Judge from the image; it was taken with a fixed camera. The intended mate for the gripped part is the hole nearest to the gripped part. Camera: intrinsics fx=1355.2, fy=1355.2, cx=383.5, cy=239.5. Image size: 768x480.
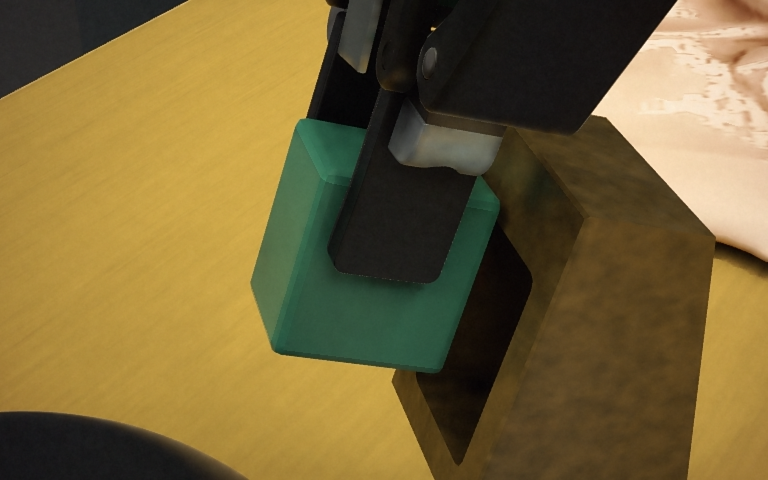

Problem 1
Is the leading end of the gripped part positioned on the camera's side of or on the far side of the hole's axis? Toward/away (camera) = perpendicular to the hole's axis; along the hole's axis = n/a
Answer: Far side
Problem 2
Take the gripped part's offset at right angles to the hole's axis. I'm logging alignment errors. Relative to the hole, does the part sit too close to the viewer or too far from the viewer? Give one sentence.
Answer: It sits too far from the viewer.
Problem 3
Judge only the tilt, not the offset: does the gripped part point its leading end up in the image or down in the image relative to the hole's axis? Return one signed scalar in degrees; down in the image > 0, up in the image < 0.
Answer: +1
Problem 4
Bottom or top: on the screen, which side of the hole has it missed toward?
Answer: top
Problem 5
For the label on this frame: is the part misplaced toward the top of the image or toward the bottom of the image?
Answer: Top
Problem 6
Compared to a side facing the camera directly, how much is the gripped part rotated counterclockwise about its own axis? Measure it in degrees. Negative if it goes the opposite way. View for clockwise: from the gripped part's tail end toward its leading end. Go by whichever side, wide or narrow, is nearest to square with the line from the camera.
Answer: -25
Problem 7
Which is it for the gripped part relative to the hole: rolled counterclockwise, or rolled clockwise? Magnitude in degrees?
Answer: 2° counterclockwise
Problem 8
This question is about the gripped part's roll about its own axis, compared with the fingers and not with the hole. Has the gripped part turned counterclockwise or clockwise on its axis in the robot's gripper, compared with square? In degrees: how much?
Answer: 2° counterclockwise
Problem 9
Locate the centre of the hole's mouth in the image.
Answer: x=469, y=331
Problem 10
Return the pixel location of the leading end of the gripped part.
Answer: x=452, y=259
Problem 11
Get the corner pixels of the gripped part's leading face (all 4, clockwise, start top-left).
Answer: x=462, y=145, x=506, y=203, x=442, y=377, x=406, y=308
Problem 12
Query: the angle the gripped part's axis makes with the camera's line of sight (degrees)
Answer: 66
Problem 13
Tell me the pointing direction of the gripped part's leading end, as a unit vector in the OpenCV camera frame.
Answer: [0.92, 0.15, 0.35]
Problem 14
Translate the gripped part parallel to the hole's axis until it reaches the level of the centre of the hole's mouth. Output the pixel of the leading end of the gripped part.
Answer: x=460, y=260
